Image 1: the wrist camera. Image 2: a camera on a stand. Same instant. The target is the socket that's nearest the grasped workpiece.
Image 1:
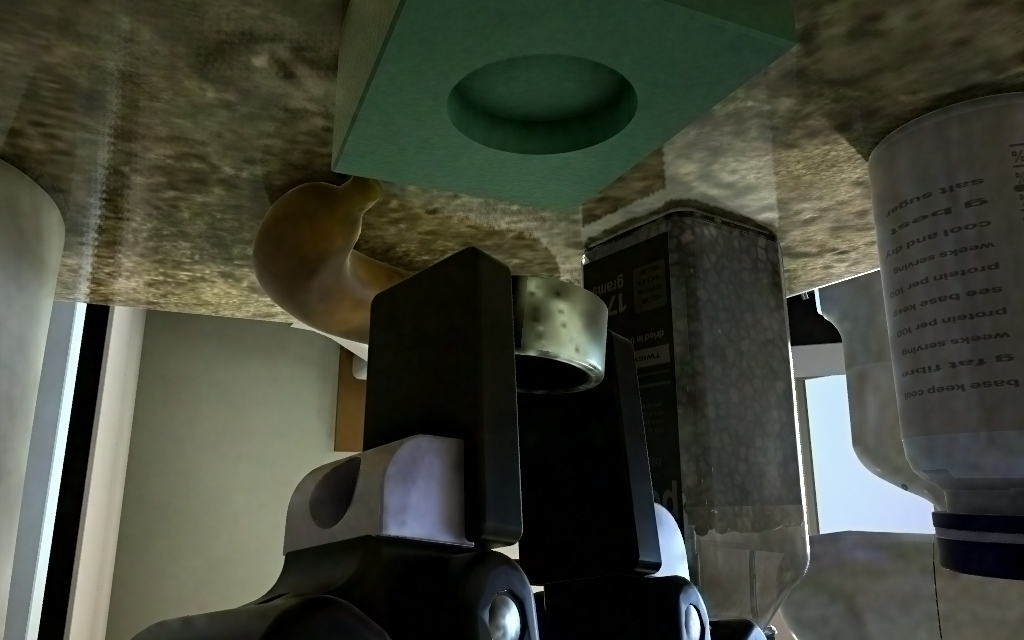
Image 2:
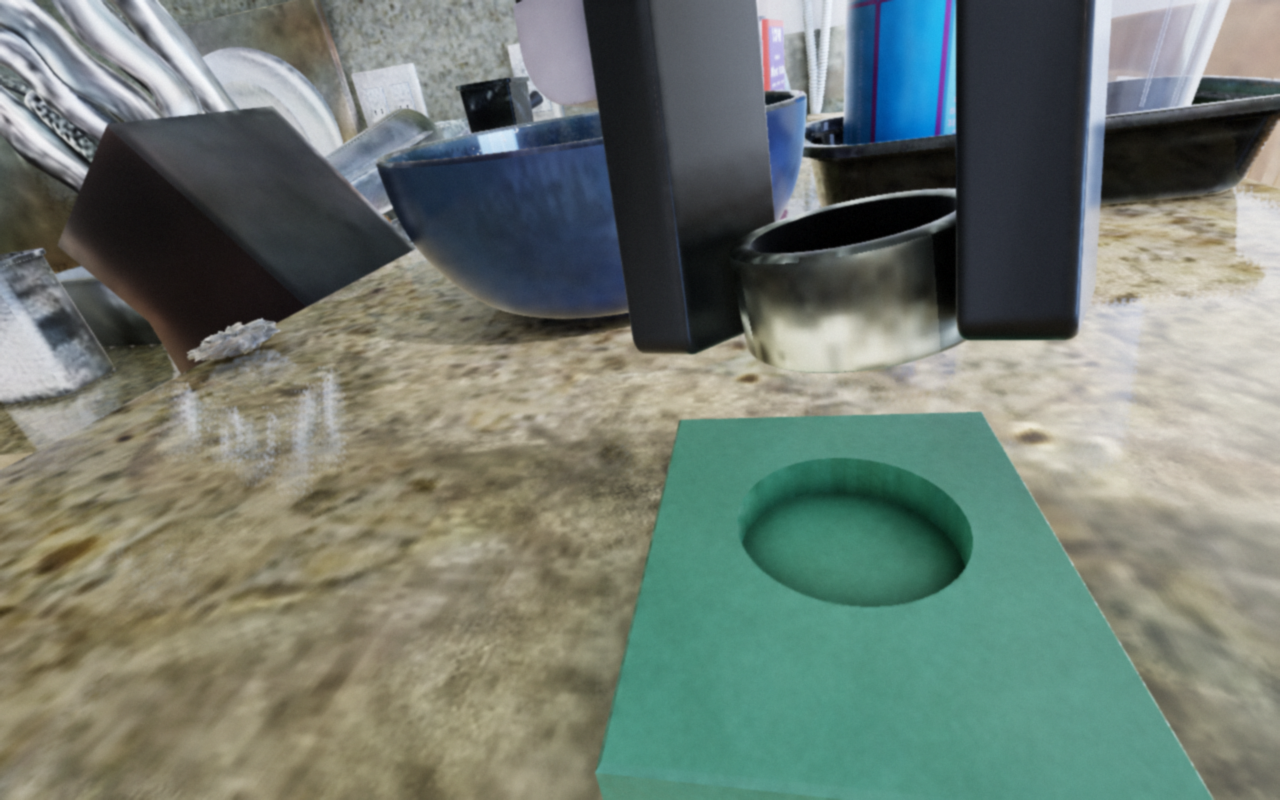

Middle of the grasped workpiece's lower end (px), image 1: (529, 305)
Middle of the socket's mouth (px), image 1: (541, 110)
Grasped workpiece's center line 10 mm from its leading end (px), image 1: (523, 367)
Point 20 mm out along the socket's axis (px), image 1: (542, 230)
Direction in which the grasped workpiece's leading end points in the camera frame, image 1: [0.10, -0.94, 0.33]
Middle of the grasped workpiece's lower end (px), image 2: (861, 325)
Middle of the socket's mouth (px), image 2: (848, 520)
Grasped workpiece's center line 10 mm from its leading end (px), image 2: (849, 231)
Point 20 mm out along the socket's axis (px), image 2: (852, 391)
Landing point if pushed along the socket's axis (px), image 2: (853, 546)
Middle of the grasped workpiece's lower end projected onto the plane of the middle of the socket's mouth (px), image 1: (529, 125)
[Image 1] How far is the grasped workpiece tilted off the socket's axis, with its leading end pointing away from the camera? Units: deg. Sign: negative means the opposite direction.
6
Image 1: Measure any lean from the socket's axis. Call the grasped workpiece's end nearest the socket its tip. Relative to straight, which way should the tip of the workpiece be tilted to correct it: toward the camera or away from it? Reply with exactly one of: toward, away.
toward
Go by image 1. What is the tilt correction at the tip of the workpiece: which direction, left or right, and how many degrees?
Left, 6°
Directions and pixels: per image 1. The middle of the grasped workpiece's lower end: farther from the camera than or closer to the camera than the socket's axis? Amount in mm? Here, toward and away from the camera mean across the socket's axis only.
Farther, 4.5 mm
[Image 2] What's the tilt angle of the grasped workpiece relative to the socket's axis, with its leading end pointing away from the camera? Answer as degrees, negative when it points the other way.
-2
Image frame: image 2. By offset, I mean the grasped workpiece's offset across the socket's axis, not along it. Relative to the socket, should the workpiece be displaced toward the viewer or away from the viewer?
Away from the viewer
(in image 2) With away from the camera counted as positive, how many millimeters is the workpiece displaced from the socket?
-4.9 mm
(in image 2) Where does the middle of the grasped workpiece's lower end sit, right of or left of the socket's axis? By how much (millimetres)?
Right, 0.7 mm
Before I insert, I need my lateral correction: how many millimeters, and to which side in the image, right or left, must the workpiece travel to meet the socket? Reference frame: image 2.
0.7 mm, left
